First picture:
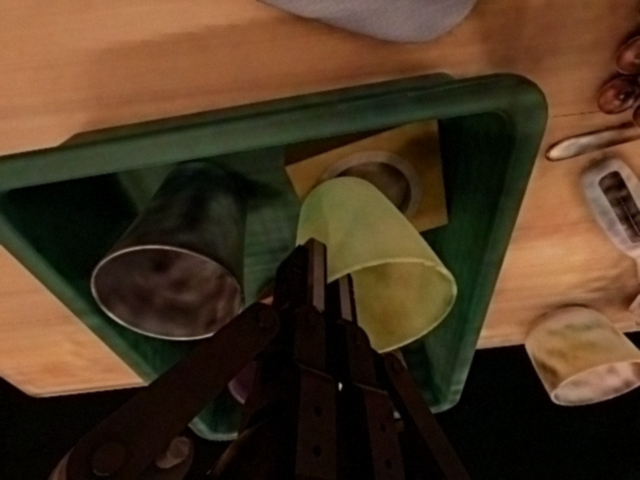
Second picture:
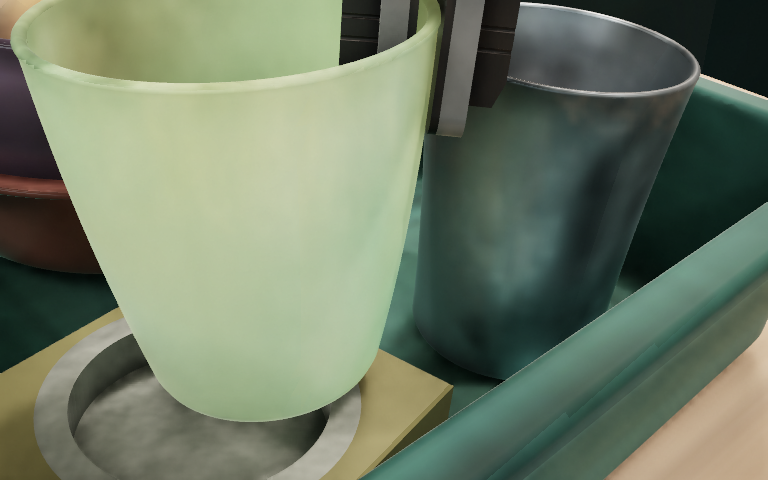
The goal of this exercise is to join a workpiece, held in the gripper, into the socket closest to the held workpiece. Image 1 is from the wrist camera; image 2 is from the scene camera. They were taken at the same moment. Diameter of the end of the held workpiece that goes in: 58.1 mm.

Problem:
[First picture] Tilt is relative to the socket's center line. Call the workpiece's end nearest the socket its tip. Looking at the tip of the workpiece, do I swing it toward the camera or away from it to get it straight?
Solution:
Away
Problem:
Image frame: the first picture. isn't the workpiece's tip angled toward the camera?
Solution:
yes
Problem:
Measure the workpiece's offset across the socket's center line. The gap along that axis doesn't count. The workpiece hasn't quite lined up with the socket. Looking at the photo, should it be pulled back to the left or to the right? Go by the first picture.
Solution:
It should be pulled back to the right.
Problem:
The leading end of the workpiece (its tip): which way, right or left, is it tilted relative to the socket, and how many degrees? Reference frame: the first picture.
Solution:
Left, 4°
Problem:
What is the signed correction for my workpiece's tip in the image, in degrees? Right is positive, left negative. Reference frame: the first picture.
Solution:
4°
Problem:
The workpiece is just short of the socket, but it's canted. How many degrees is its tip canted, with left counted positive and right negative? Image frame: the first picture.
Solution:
+4°
